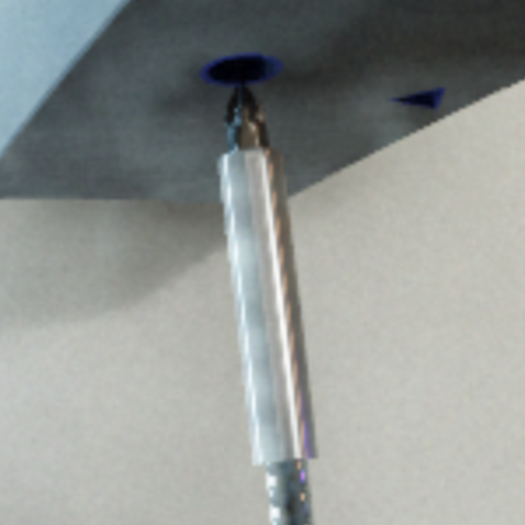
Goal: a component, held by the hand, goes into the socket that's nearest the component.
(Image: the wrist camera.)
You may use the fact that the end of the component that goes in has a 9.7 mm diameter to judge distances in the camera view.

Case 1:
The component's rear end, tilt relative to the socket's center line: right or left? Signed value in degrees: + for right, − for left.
1
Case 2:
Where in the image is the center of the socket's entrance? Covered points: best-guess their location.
[241, 70]
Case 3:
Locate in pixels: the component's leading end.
[240, 85]
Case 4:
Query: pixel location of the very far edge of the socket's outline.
[243, 82]
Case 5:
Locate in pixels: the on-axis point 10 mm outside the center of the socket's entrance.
[248, 128]
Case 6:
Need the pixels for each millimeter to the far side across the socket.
2.5
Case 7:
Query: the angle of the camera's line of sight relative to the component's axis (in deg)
68
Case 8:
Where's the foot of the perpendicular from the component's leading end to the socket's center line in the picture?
[242, 78]
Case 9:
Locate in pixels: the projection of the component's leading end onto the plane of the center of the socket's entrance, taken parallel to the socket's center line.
[239, 76]
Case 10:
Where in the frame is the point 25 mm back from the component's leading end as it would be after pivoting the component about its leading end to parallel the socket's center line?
[257, 234]
